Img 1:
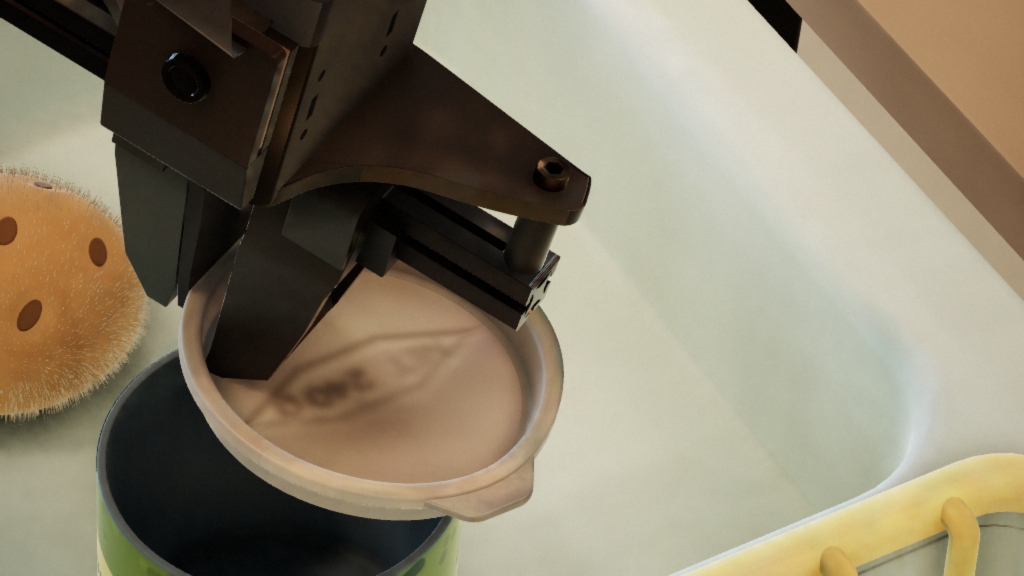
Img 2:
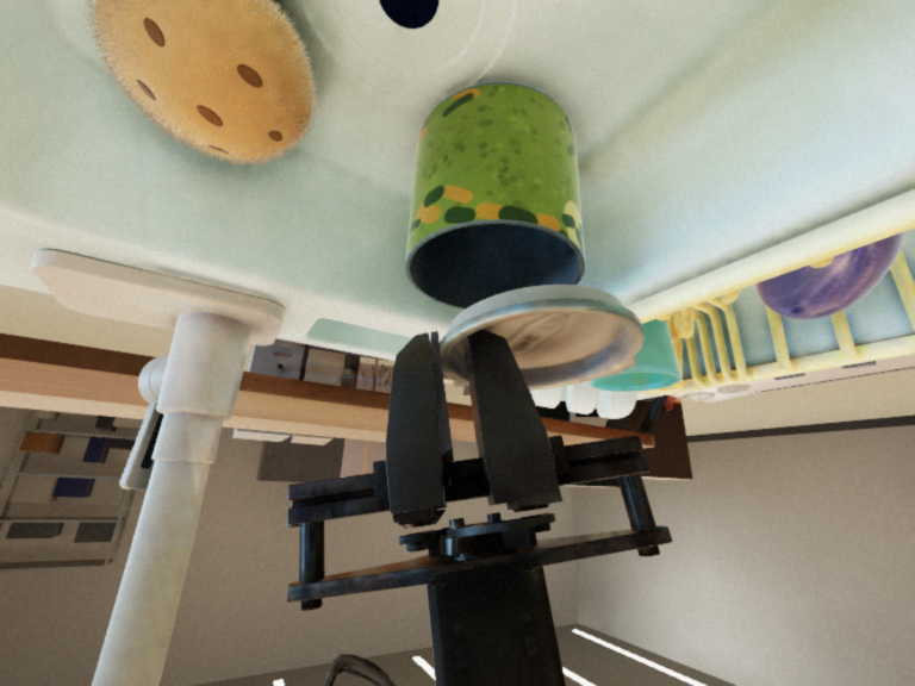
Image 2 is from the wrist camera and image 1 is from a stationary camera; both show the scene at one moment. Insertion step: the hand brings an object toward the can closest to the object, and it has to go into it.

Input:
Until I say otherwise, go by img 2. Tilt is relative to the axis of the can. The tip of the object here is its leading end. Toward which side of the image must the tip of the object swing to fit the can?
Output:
Right
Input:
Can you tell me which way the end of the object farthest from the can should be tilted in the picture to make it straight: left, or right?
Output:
Left
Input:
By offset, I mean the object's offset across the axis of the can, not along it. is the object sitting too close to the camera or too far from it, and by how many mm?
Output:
too close to the camera, 1.1 mm
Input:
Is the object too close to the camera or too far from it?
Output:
Too close
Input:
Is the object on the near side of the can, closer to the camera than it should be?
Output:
Yes
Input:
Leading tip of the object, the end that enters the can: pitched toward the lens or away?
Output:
Away
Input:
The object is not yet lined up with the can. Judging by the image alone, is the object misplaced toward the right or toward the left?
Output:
Toward the right
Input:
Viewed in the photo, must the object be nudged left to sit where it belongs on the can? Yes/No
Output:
Yes
